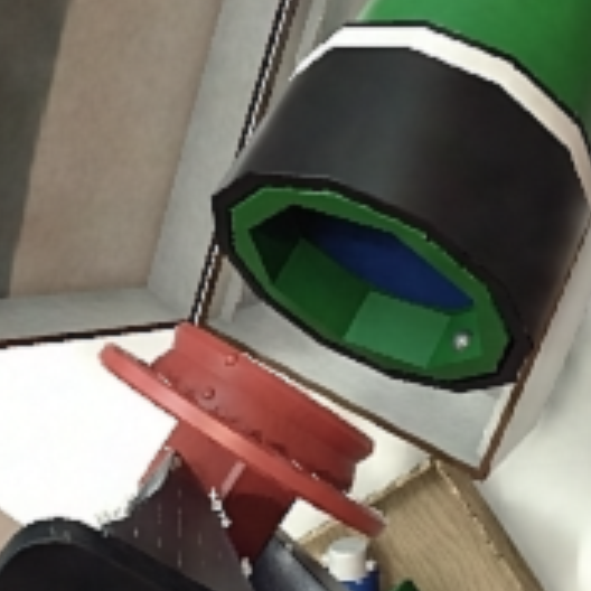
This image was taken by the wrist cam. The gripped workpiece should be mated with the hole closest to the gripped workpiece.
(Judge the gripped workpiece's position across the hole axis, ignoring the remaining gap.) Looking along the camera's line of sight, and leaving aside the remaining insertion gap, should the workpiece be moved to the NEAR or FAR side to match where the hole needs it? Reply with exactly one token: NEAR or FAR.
NEAR
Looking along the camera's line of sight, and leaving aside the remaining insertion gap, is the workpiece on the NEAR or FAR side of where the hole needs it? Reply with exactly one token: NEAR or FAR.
FAR
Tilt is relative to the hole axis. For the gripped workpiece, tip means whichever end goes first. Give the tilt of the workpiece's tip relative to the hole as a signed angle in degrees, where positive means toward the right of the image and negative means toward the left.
+3°
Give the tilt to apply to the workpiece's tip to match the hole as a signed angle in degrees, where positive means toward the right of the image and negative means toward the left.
-3°
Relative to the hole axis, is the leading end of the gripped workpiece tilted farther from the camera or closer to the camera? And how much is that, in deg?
17° closer
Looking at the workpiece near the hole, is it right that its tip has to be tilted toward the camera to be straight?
No
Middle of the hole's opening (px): (363, 292)
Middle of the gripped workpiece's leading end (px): (279, 382)
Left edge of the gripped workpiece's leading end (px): (179, 318)
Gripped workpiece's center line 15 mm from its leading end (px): (233, 454)
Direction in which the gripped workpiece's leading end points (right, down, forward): [0.54, -0.84, 0.09]
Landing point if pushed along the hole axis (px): (327, 299)
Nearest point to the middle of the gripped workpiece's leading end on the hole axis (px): (315, 379)
